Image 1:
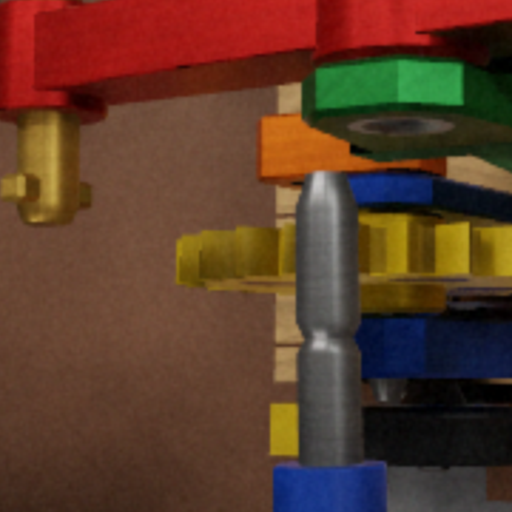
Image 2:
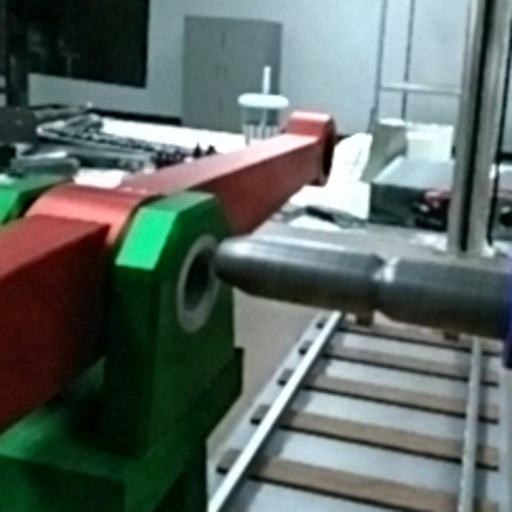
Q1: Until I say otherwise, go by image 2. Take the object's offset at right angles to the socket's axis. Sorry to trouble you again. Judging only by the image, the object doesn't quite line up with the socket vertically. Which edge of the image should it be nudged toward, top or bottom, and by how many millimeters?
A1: Bottom, 3.1 mm

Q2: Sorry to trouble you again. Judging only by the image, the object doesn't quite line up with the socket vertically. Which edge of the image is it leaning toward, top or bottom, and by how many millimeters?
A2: Top, 3.1 mm

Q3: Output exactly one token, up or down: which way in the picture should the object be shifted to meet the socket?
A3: down

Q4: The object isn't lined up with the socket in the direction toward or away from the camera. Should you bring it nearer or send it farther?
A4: Farther
